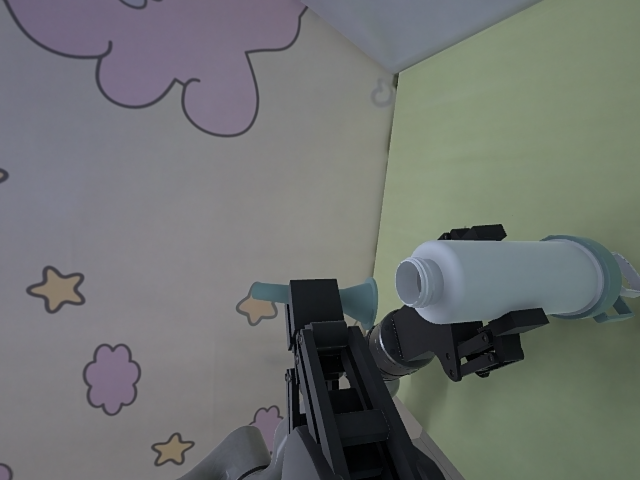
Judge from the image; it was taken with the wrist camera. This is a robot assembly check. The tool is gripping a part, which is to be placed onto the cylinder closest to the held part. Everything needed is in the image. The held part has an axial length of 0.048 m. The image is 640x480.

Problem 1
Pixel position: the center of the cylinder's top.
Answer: [407, 282]
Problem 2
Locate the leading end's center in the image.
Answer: [369, 303]
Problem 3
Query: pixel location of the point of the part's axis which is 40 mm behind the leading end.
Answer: [272, 292]
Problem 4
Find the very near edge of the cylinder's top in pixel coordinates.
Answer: [422, 281]
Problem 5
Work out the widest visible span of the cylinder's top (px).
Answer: 48 px
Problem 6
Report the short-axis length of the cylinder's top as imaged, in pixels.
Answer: 28 px
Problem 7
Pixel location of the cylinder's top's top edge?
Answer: [405, 258]
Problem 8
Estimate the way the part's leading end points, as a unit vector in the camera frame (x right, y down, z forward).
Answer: [0.98, 0.13, 0.13]
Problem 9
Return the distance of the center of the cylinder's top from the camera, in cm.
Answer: 16.3 cm
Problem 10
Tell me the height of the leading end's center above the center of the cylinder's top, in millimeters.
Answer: 29.7 mm
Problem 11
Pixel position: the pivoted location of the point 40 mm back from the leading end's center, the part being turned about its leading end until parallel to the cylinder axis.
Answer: [273, 307]
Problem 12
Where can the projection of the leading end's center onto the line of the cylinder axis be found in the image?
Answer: [352, 283]
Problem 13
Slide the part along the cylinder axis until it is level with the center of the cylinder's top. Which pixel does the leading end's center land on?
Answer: [428, 300]
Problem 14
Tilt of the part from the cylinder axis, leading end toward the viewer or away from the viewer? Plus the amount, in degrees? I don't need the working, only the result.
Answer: Toward, 11°
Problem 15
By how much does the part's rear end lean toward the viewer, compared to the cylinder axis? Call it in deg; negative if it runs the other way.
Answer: -11
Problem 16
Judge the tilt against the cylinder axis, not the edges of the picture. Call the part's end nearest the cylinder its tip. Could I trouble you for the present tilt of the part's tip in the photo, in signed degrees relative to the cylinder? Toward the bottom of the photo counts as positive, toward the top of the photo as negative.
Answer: +8°
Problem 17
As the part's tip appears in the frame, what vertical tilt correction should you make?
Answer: Tip tilted up
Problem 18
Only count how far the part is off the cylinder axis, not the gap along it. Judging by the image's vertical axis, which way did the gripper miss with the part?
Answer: Down
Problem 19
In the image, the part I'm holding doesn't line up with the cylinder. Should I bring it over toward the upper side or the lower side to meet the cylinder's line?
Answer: upper
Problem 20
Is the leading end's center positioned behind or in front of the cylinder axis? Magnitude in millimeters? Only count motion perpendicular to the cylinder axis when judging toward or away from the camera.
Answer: In front, 14.8 mm
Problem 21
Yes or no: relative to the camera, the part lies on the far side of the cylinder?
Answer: No
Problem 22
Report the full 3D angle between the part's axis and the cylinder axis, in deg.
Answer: 13°
